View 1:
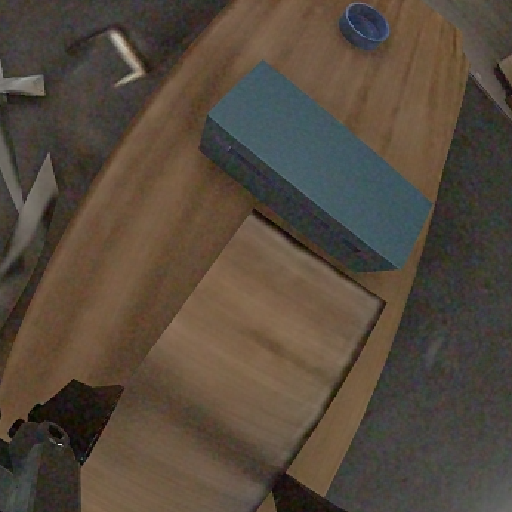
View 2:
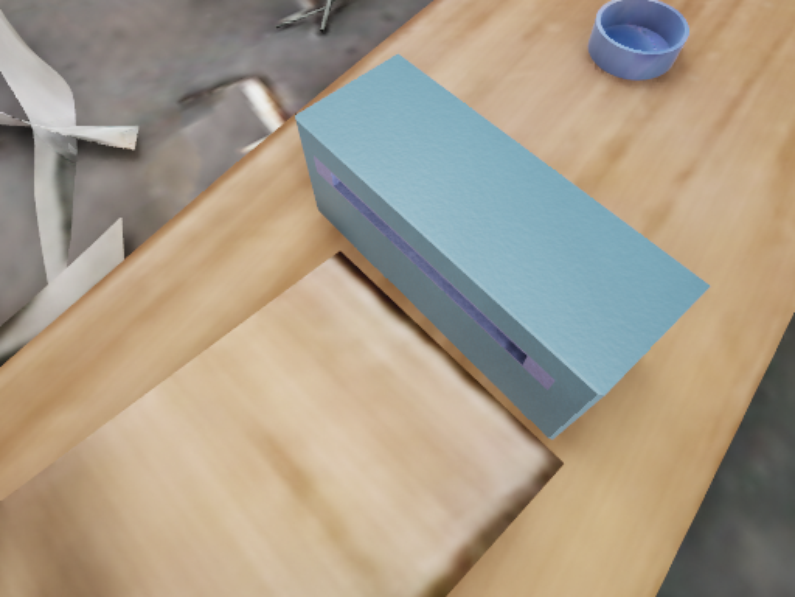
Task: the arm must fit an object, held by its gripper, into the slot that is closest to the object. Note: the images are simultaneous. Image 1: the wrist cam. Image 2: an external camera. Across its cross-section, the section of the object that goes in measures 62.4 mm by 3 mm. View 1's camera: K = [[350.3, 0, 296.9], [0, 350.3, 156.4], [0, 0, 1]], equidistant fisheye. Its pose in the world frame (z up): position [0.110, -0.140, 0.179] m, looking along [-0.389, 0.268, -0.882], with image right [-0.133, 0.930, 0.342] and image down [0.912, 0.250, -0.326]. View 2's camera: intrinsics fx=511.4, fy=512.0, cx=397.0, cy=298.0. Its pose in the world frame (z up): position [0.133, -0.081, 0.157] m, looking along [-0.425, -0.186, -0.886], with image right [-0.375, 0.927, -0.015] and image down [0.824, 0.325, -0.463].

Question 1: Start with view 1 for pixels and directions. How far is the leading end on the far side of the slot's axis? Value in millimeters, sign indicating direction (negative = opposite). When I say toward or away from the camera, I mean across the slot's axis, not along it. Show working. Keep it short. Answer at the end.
View 1: leading end at [322, 259], slot at [295, 202]
View 2: leading end at [439, 347], slot at [419, 261]
Let g be the gap along the axis, d the offset away from view 1's camera, and s the offset to the right in view 1
s ≈ 20.0 mm
In view 1 it looks 11.2 mm out along the axis: 0.93 g + 0.37 d - 0.03 s = 11.2
In view 2 it looks 16.0 mm across the axis (down is positive): 0.61 d + 0.79 s = 16.0
Solving: g = 12.6 mm, d = 0.3 mm
Answer: +0.3

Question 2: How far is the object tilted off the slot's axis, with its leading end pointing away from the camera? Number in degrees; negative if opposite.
+1

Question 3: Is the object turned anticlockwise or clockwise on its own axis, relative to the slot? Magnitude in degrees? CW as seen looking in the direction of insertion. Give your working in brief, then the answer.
Across its leading end, its midline runs from [253, 208] to [385, 301]
Matched to the slot, that would run from [254, 207] to [383, 301]
So it's rolled about 3° anticlockwise
Answer: 3° anticlockwise

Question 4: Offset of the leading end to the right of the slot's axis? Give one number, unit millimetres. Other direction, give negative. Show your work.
Leading end at [322, 259], slot at [295, 202]
Gap along the axis ≈ 12.7 mm
Pushed straight in, it lands at [339, 231]
Its miss has a component of 53.0 px to the right
Scale that way ≈ 2.64 px/mm
Offset = 53.0 / 2.64 = 20.1 mm
Answer: +20.1

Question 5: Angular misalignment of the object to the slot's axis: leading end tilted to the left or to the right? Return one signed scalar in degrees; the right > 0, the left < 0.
-1
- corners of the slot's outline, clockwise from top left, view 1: [230, 146], [361, 251], [355, 252], [228, 151]
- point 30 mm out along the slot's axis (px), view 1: [249, 266]
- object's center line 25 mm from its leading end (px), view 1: [286, 317]
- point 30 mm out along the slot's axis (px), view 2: [314, 342]
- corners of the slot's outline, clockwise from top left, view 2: [331, 172], [527, 356], [522, 364], [333, 186]
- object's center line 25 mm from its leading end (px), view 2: [342, 431]
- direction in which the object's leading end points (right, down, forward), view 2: [0.74, -0.60, 0.32]
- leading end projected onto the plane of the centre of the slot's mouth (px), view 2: [483, 309]
